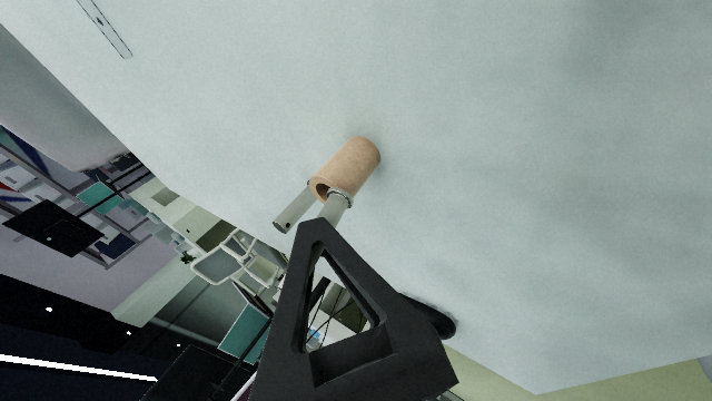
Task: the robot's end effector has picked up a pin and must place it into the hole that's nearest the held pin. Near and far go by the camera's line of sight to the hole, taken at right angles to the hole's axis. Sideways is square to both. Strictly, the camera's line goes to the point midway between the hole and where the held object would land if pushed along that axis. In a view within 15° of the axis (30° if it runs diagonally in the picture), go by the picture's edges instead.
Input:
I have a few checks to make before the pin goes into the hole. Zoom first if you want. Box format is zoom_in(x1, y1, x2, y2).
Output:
zoom_in(280, 120, 410, 250)
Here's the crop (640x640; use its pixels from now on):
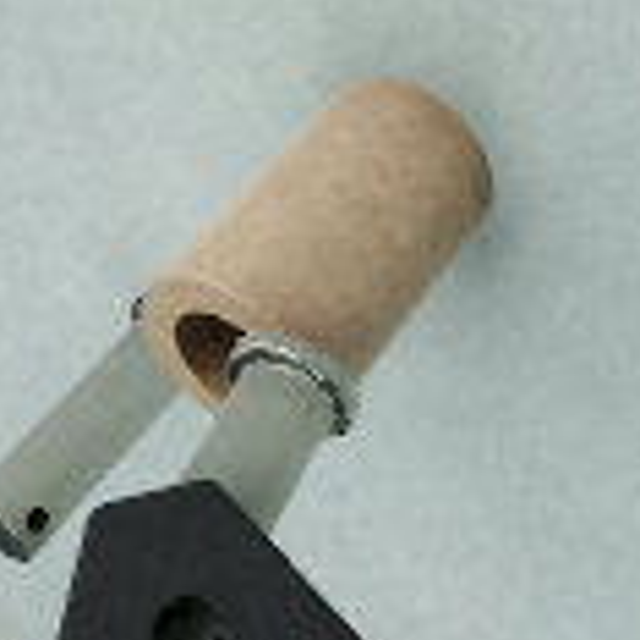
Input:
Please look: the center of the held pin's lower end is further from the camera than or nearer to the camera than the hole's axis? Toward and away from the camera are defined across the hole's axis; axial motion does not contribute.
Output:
nearer
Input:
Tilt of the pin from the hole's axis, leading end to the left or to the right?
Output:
left
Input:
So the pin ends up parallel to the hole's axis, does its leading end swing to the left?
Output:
no
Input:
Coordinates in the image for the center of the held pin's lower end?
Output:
[298, 378]
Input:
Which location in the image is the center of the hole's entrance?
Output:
[230, 366]
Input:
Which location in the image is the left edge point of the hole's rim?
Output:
[176, 319]
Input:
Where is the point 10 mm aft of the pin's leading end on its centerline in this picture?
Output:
[263, 440]
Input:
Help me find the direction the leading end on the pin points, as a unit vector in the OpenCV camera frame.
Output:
[0.40, -0.76, 0.51]
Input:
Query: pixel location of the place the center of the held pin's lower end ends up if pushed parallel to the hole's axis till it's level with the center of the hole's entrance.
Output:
[322, 349]
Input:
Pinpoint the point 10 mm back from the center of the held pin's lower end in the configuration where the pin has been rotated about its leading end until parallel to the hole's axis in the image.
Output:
[253, 433]
